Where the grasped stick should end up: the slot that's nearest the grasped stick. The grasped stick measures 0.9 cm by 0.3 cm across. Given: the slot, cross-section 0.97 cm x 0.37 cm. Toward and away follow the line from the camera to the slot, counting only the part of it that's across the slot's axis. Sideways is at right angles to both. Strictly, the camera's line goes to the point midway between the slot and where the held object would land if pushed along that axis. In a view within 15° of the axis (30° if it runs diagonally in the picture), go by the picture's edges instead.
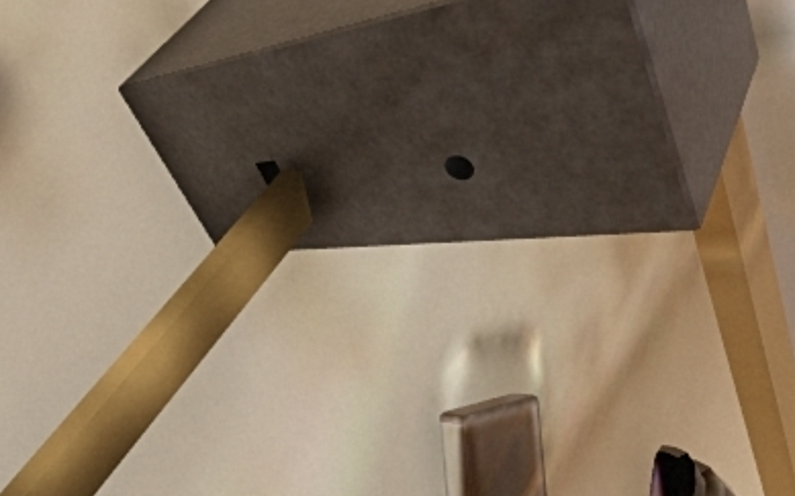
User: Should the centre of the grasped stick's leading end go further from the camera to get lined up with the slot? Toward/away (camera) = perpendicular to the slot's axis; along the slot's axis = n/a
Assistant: yes
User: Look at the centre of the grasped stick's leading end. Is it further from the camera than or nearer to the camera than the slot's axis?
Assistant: nearer
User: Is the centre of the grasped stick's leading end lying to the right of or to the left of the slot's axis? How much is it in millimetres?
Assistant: 2.8 mm right
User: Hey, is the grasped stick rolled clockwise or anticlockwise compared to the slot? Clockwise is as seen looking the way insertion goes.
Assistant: clockwise
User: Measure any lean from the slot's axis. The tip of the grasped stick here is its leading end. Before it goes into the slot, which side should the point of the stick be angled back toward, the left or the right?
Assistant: It should be angled back toward the left.
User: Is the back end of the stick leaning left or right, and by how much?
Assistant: Left, 2°
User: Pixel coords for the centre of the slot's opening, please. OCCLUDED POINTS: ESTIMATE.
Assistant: [279, 188]
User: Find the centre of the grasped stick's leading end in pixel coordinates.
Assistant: [298, 195]
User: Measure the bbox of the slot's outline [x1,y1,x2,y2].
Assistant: [254, 160, 303, 215]
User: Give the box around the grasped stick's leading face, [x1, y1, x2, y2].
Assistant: [283, 168, 312, 221]
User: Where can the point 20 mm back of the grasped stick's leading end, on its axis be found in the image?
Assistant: [222, 286]
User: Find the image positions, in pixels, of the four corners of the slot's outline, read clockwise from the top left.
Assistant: [254, 163], [274, 160], [303, 213], [284, 215]
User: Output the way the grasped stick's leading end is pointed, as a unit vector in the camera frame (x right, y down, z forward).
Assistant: [0.56, -0.64, 0.53]
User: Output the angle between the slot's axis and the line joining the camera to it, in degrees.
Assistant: 50
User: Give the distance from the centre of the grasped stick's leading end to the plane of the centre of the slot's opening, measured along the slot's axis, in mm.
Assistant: 0.4
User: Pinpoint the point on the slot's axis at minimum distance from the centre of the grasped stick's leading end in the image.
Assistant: [278, 190]
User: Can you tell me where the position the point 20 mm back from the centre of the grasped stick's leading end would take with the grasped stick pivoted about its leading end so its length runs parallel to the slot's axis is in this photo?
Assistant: [227, 289]
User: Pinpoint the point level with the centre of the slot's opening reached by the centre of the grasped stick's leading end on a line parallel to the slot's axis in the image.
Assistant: [299, 193]
